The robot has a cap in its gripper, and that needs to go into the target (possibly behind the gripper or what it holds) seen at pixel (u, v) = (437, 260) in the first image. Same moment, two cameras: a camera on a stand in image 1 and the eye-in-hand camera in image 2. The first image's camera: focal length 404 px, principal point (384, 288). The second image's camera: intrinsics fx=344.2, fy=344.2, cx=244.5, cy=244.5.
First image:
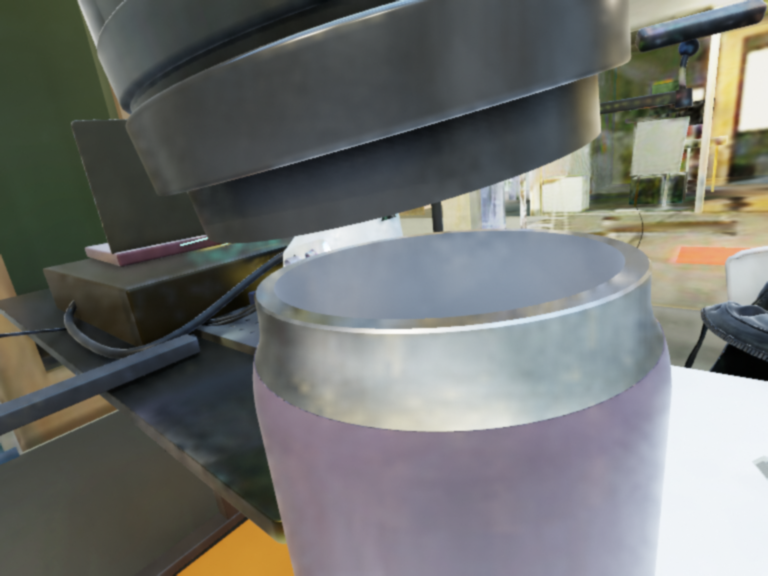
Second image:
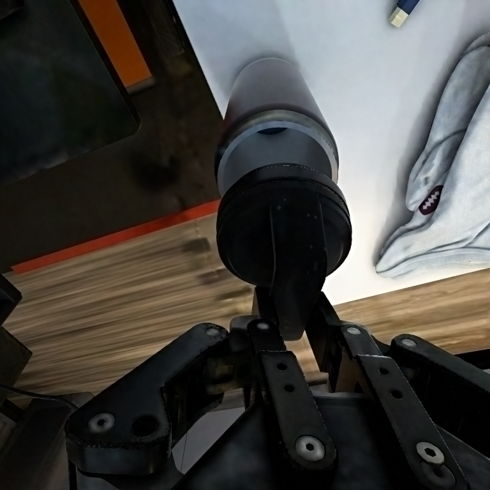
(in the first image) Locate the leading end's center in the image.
(392, 174)
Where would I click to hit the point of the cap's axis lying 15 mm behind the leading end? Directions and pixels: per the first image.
(371, 89)
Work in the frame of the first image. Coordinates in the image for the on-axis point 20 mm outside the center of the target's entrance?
(430, 164)
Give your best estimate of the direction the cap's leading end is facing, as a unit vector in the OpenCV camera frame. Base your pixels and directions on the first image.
[0.26, 0.89, 0.37]
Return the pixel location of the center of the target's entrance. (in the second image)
(276, 181)
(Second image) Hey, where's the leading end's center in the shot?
(280, 210)
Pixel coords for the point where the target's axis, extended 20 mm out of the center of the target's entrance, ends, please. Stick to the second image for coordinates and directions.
(278, 196)
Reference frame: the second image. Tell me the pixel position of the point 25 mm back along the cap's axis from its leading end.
(283, 239)
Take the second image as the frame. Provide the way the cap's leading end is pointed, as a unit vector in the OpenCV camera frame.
[0.01, -0.73, 0.68]
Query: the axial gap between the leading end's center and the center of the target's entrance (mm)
19
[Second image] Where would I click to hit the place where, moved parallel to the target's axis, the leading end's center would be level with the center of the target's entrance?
(279, 196)
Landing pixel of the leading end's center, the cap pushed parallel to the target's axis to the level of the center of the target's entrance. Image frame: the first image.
(402, 271)
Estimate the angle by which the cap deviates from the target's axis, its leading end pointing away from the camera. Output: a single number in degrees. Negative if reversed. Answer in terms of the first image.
7
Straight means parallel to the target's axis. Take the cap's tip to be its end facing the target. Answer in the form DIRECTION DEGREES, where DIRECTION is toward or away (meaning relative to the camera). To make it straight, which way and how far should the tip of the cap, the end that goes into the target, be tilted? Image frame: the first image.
toward 7
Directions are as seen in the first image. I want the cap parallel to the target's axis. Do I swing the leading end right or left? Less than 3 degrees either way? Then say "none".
Left
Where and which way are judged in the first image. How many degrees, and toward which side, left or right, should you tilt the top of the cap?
8 degrees, right
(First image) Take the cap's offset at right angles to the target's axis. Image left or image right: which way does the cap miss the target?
Image left
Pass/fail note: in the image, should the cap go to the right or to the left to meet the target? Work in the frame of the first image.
To the right
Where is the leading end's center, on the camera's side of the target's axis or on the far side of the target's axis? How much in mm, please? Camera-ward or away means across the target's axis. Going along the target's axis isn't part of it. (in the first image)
7 mm to the camera's side
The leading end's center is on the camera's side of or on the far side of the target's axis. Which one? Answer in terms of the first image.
Camera's side
